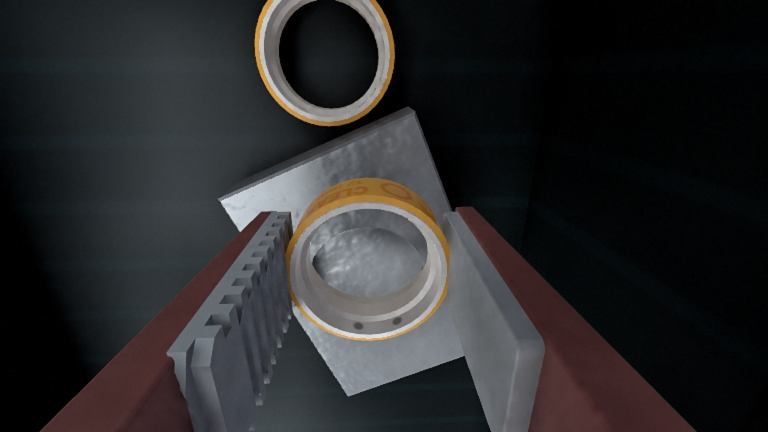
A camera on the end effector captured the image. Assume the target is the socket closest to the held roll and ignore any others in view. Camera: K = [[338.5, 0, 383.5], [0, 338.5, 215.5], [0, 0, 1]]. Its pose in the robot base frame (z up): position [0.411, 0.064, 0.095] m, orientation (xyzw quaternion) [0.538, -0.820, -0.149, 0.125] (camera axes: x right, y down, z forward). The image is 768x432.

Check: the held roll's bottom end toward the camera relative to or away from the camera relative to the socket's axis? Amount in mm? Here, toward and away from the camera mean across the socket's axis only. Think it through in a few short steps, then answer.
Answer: Leading end at [369, 246], socket at [367, 280]
Gap along the axis ≈ 16.0 mm
Pushed straight in, it lands at [368, 219]
Its miss has a component of 60.3 px toward the camera
Scale that way ≈ 3.0 px/mm
Offset = 60.3 / 3.0 = 20.1 mm
Answer: Toward, 20.1 mm
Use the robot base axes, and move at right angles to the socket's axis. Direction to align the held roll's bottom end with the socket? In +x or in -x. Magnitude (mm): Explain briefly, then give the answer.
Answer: Move right ≈ -0.4 mm, along [-0.40, -0.92, 0.00]
Move away from the camera ≈ 20.1 mm, along [-0.92, 0.40, 0.00]
x: -0.4 × -0.4 + 20.1 × -0.92 = -18.3 mm
Answer: -x, 18.3 mm
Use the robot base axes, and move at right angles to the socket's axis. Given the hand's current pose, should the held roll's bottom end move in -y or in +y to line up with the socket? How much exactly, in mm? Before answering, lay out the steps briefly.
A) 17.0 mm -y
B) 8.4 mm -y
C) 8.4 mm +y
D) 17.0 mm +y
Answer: Move right ≈ -0.4 mm, along [-0.40, -0.92, 0.00]
Move away from the camera ≈ 20.1 mm, along [-0.92, 0.40, 0.00]
y: -0.4 × -0.92 + 20.1 × 0.4 = 8.4 mm
Answer: C
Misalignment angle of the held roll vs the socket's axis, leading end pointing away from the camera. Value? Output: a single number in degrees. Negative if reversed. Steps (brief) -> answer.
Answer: If it were straight, the held roll would be seen about 27° from end-on
It's seen about 27° from end-on
Its rear end leans 27 - 27 = 0°
Answer: 0
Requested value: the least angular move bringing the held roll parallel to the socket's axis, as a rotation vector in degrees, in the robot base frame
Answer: [0, 0, 0]
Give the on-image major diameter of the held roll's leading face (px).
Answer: 143 px
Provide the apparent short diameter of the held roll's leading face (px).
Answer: 128 px
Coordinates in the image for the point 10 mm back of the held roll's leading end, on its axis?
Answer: [369, 267]
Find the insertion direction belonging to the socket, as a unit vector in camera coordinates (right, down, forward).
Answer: [-0.05, -0.38, 0.92]
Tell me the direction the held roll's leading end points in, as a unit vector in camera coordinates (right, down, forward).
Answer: [-0.04, -0.38, 0.93]
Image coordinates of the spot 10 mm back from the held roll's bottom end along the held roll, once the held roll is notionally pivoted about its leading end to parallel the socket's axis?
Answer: [369, 267]
